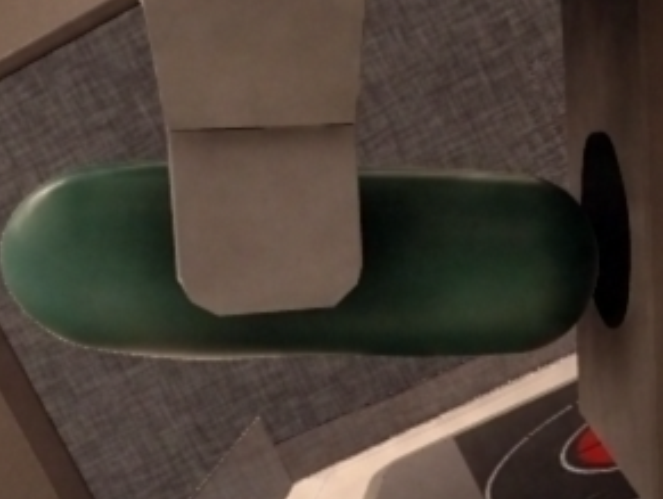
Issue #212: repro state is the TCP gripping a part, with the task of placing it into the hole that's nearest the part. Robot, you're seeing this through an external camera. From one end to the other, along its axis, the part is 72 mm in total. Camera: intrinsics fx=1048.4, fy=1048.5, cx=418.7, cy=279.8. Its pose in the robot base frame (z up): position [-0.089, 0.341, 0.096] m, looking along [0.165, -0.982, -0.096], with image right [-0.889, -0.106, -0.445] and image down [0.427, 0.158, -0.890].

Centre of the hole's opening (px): (603, 227)
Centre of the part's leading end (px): (594, 262)
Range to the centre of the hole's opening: 13.4 cm
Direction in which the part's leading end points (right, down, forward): [0.99, 0.01, 0.16]
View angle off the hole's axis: 77°
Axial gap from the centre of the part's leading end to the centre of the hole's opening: 1.1 mm
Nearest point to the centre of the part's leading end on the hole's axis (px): (594, 227)
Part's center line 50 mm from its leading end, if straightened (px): (201, 296)
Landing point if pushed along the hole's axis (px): (602, 262)
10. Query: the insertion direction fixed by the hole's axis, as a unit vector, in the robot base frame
[-0.91, -0.17, -0.37]
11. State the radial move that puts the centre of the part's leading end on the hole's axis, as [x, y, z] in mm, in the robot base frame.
[-2.0, 1.5, 4.2]
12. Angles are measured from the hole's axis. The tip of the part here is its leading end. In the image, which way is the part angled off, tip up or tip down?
Tip down
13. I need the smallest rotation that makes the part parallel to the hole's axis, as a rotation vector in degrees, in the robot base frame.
[1, 6, -5]
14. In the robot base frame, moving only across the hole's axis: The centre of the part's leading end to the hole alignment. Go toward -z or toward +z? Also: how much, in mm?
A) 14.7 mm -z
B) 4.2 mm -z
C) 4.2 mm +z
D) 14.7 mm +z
C
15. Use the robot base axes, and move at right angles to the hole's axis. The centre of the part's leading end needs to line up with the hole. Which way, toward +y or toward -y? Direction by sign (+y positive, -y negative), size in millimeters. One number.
1.5
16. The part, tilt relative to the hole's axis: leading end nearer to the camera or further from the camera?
Further
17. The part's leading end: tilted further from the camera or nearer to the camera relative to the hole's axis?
Further
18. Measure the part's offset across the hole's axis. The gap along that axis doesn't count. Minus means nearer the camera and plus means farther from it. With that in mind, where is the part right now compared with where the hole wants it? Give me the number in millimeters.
+2.1 mm
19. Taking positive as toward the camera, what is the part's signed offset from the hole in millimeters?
-2.1 mm
